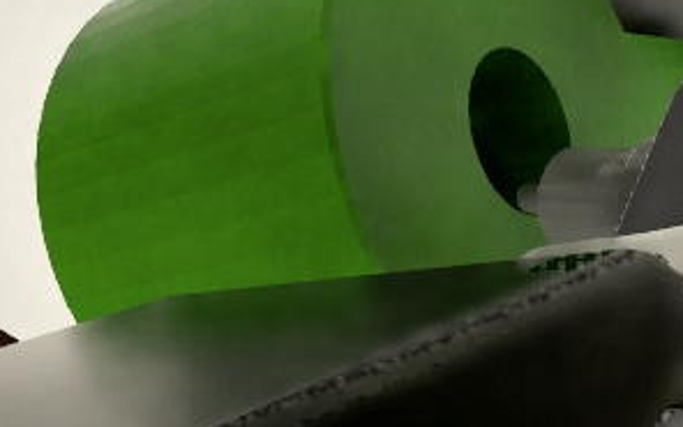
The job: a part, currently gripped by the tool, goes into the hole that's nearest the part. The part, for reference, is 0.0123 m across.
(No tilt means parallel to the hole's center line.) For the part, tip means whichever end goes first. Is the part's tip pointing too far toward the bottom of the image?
No
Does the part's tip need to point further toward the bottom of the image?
Yes
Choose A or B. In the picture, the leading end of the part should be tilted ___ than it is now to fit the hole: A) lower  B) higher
A
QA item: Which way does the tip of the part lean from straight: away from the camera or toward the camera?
The tip leans 11° away from the camera.
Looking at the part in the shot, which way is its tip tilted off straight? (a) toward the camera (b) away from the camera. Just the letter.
b
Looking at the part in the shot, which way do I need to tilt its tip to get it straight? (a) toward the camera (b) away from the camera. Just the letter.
a
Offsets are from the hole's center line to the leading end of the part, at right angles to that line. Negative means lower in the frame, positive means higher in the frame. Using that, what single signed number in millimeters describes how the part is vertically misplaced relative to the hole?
-6.1 mm
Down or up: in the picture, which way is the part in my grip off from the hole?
down
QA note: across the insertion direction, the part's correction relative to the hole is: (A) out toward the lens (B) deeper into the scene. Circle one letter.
B
